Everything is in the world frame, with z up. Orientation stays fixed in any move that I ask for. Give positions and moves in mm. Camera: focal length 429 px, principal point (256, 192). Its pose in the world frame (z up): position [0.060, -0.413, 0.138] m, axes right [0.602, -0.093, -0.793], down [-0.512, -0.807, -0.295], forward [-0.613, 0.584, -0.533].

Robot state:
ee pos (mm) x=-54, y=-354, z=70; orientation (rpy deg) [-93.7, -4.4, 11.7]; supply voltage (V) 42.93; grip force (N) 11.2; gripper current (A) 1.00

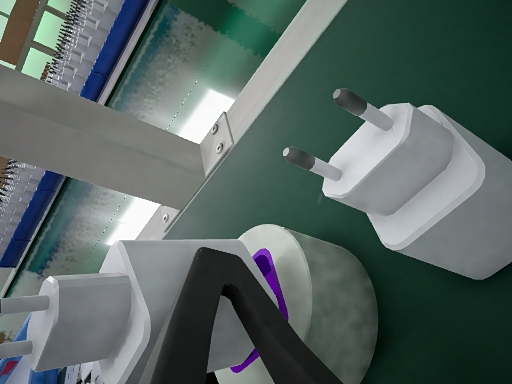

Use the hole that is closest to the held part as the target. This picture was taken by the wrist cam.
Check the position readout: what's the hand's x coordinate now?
-54 mm
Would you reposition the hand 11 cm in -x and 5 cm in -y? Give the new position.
x=-164, y=-404, z=70
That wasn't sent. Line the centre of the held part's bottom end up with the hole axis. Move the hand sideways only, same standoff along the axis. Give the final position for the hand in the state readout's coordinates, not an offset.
x=-72, y=-348, z=70
